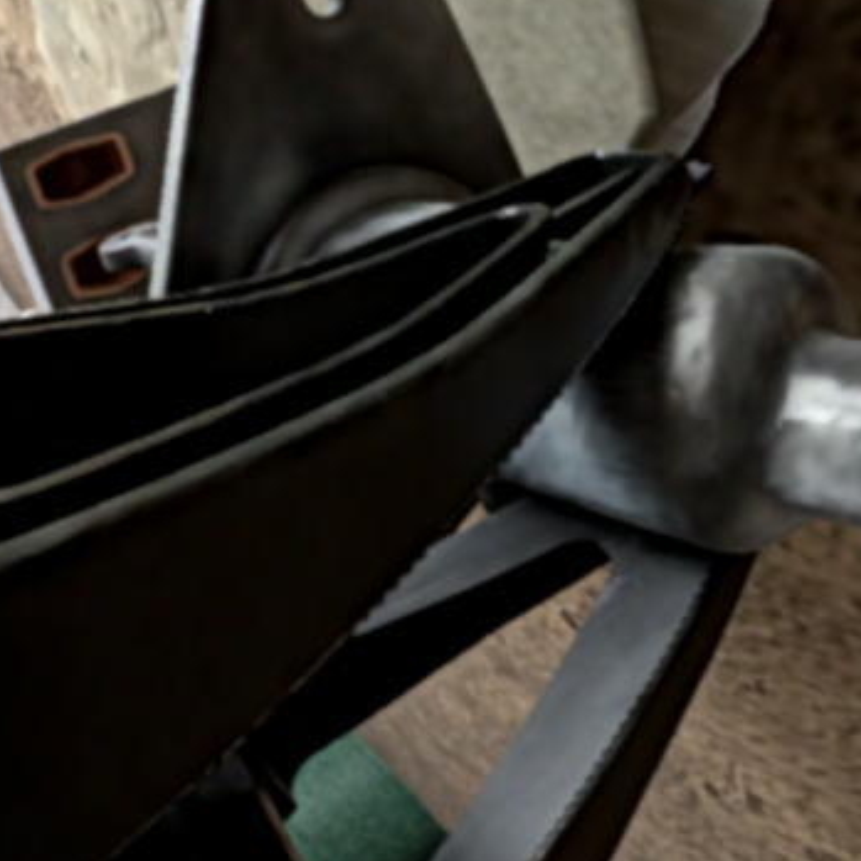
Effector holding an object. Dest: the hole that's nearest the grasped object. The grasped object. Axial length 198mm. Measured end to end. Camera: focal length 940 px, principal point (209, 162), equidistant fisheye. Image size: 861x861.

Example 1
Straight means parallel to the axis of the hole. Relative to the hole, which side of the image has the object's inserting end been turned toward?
Left
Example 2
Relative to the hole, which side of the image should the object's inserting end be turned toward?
Right
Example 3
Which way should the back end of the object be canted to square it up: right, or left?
It should be canted left.
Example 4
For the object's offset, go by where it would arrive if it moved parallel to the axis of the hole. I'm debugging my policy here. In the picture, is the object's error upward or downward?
Upward
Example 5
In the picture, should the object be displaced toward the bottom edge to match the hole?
Yes
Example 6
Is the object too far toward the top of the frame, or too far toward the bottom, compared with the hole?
Too far toward the top
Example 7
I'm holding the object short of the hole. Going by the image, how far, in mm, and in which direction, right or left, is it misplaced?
2.0 mm, left
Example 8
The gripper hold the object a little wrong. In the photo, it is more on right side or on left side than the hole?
Left side
